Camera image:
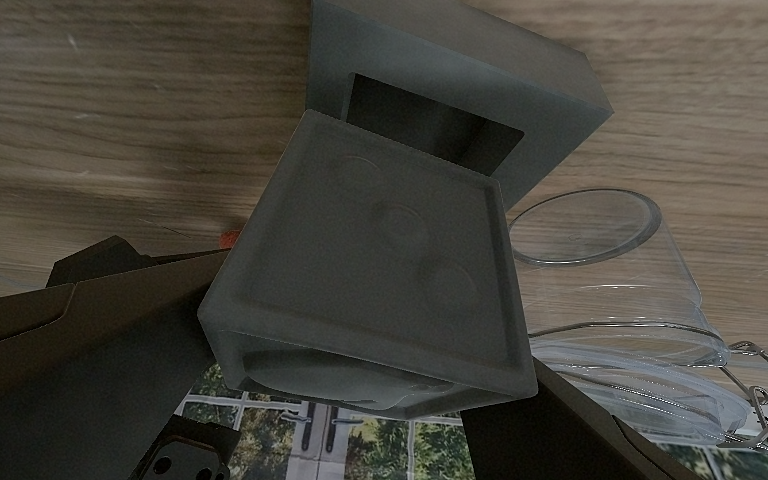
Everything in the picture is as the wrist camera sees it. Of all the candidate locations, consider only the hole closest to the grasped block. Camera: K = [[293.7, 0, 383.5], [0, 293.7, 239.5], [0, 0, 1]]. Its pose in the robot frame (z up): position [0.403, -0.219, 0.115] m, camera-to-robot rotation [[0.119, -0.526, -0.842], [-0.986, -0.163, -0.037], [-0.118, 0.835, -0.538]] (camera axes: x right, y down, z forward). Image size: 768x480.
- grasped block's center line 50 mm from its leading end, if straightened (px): x=350, y=373
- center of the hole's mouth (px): x=409, y=170
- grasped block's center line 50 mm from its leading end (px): x=350, y=369

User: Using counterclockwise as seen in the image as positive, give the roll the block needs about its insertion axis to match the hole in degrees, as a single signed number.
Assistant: 3

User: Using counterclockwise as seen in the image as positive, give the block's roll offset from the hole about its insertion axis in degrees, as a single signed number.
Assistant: -3
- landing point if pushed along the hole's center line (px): x=384, y=166

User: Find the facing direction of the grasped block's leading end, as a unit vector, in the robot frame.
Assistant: [-0.09, 0.00, -1.00]

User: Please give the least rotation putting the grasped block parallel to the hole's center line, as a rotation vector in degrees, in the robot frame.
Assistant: [0, -5, 0]
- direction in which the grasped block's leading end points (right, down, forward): [0.11, -0.78, 0.61]

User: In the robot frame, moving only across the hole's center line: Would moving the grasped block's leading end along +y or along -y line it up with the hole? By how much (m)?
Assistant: -y, 0.009 m
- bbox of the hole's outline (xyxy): [326, 70, 527, 228]
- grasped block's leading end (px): x=377, y=210

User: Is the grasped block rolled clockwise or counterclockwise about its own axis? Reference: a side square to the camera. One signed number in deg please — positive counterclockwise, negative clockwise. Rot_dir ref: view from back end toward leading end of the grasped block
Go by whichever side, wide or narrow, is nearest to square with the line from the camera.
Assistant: -12

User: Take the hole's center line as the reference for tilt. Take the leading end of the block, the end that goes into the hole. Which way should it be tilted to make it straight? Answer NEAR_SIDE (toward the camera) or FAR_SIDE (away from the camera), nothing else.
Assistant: NEAR_SIDE
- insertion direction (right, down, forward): [0.12, -0.83, 0.54]

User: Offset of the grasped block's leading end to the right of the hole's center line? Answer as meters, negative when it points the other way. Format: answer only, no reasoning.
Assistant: -0.009

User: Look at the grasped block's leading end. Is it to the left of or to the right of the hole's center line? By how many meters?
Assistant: left, 0.009 m

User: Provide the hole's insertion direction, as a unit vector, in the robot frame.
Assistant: [0.00, 0.00, -1.00]
